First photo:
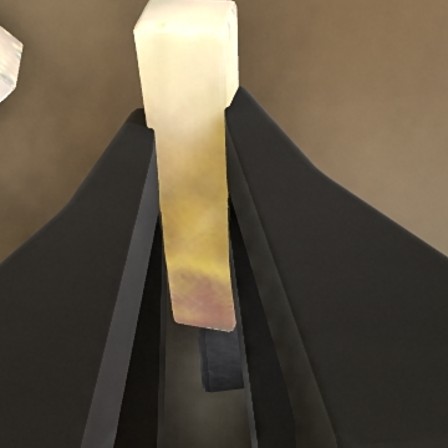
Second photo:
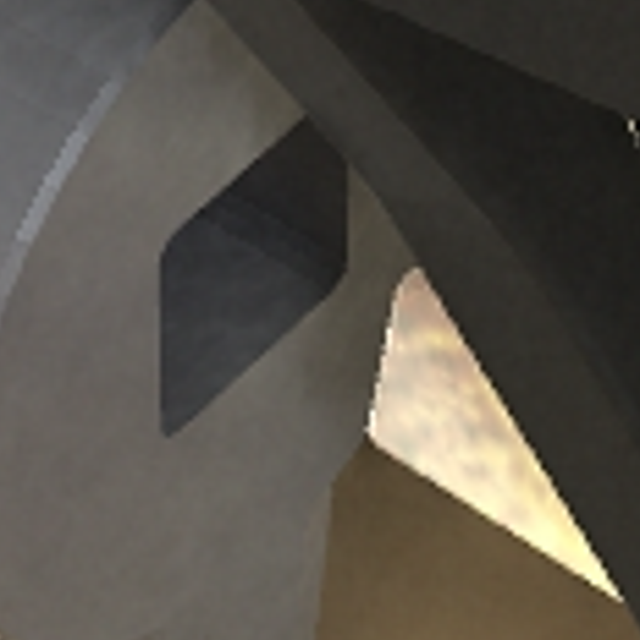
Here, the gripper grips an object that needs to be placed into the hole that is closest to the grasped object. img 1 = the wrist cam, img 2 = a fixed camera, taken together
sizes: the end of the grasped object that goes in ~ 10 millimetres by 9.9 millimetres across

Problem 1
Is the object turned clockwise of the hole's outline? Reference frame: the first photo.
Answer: Yes.
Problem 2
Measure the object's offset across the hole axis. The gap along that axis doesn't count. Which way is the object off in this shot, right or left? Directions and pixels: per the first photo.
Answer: It's off to the left.
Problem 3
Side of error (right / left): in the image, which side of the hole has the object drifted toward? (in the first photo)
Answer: Left
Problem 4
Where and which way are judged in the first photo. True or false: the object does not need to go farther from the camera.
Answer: True
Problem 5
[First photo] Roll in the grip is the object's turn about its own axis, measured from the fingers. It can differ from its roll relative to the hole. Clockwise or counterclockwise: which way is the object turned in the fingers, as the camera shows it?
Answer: clockwise
